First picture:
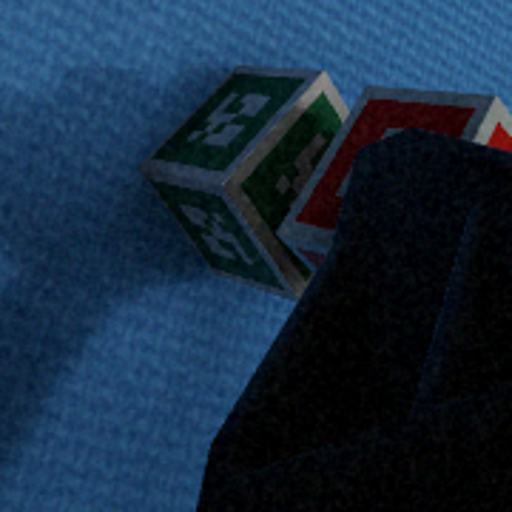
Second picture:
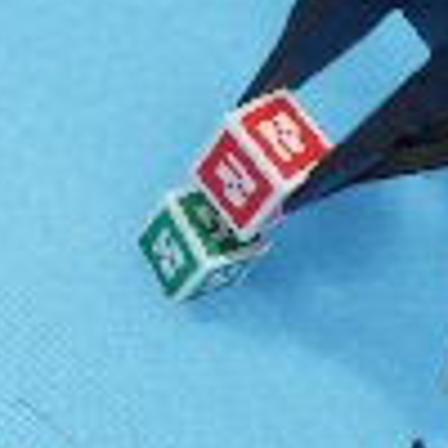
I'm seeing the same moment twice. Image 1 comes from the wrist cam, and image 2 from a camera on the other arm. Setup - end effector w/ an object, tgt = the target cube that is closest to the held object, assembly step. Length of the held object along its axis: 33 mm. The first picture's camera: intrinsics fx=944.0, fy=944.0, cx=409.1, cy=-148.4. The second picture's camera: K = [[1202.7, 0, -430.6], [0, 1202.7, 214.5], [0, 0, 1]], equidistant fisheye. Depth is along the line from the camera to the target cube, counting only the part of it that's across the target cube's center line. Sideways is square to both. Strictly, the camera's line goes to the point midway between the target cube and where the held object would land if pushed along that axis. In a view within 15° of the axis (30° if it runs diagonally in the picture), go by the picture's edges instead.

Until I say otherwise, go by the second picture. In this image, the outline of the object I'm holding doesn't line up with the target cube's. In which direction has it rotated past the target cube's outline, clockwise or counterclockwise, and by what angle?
Counterclockwise, 9.2°.

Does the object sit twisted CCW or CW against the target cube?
It sits twisted 9.2° CCW.

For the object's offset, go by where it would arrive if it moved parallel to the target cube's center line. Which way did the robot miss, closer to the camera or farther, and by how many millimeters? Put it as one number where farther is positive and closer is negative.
+2.3 mm

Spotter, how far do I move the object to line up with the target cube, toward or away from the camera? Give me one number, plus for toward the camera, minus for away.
+2.3 mm

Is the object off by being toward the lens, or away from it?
Away from the lens, 2.3 mm.
